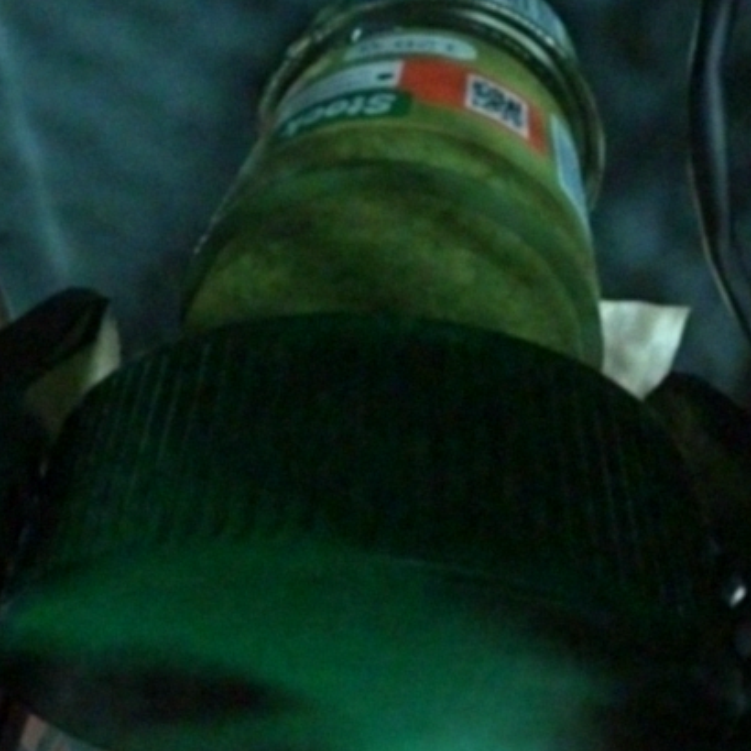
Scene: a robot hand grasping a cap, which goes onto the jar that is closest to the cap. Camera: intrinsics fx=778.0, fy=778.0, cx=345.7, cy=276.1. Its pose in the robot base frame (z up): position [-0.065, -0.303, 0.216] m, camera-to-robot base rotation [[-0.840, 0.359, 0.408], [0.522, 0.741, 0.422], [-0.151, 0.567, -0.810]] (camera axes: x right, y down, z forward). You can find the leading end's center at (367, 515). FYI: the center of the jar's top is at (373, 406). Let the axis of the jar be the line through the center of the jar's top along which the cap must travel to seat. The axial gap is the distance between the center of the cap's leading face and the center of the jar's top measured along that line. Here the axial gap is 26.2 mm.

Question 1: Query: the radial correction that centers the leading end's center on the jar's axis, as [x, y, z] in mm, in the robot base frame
[6.9, 6.8, 0.0]
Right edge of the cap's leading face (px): (671, 544)
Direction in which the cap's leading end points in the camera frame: [0.07, -0.71, 0.70]
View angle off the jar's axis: 44.7 degrees
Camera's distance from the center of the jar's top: 11.2 cm
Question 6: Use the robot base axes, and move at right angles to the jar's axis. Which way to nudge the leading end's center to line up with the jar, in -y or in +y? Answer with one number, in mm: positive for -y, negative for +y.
-6.8
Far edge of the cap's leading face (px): (342, 630)
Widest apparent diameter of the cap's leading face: 637 px
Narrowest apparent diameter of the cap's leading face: 321 px
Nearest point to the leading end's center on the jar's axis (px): (346, 565)
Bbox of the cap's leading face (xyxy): [56, 311, 691, 633]
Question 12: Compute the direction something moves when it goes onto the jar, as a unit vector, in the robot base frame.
[0.00, 0.00, -1.00]
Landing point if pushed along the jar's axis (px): (392, 357)
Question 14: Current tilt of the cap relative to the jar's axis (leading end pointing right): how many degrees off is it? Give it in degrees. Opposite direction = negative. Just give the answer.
-5.7
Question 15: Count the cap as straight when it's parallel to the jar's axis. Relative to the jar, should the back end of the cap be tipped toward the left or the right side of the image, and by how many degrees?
Toward the left side, 5.7 degrees
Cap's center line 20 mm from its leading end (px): (356, 721)
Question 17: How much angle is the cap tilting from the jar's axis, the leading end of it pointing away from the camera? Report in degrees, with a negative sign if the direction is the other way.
-9.8
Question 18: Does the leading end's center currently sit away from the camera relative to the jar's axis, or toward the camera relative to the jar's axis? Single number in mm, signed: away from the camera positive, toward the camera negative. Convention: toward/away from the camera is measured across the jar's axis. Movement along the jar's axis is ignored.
-9.6
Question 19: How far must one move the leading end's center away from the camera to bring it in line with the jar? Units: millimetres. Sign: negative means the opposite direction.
+9.6
